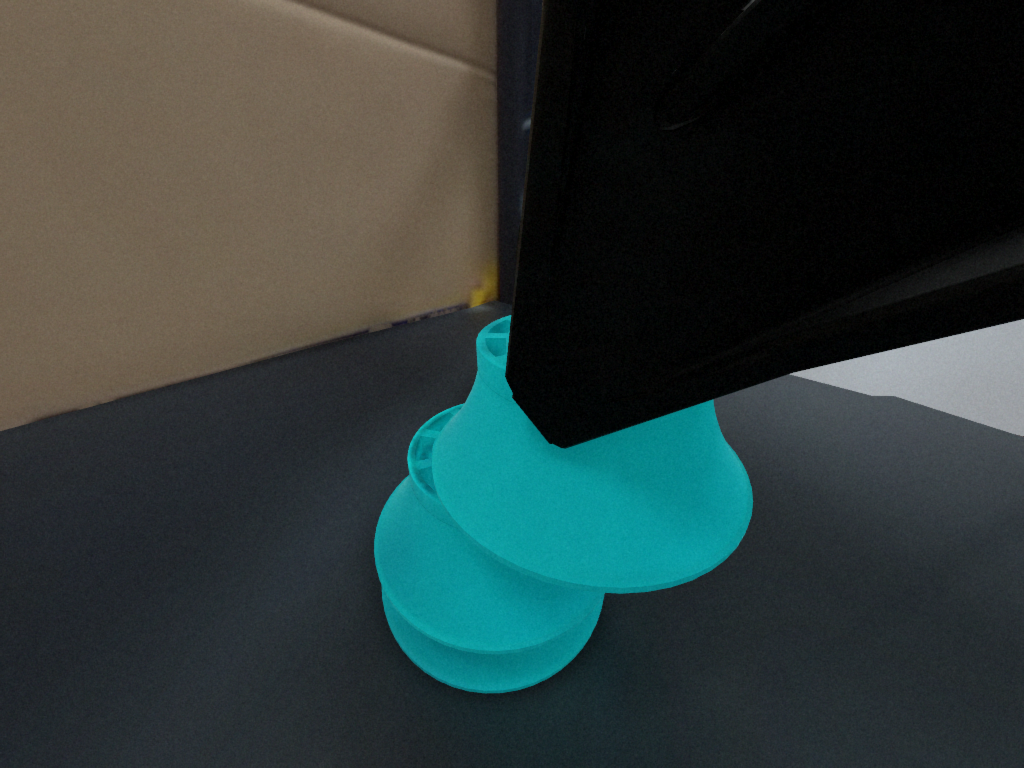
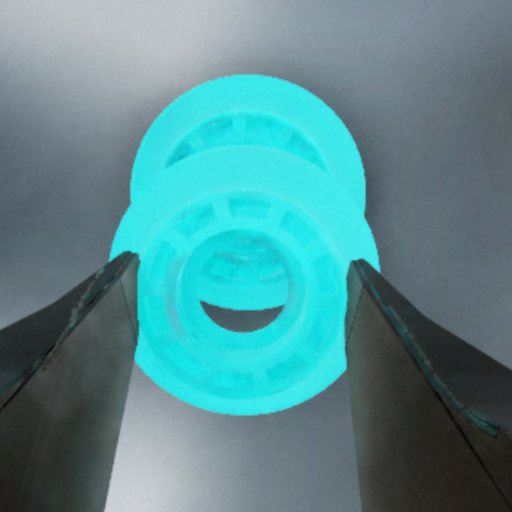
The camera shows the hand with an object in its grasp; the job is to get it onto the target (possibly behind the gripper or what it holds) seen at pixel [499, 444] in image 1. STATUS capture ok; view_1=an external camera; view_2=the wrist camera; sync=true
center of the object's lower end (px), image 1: (580,448)
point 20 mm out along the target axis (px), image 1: (501,368)
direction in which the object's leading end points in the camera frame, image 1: [0.01, 0.89, 0.46]
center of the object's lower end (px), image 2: (244,281)
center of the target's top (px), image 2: (245,200)
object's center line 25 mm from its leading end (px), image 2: (241,296)
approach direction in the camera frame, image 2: [0.00, -0.13, 0.99]
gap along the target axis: 4.2 mm
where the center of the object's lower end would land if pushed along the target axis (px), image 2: (244,278)
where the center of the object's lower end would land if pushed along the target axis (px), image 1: (577,462)
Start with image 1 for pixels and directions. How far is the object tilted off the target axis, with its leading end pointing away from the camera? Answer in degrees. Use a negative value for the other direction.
-0.8
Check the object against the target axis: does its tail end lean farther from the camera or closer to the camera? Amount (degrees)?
farther, 0.8 deg
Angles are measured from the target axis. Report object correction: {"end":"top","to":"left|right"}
{"end":"top","to":"right"}
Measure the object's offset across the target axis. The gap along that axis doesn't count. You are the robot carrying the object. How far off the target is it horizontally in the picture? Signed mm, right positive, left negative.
+18.2 mm
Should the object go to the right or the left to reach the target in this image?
The left
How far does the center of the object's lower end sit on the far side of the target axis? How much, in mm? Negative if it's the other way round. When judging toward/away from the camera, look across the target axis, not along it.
-3.4
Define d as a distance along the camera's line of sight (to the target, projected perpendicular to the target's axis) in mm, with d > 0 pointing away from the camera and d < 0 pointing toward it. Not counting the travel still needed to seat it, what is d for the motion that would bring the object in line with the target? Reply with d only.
3.4
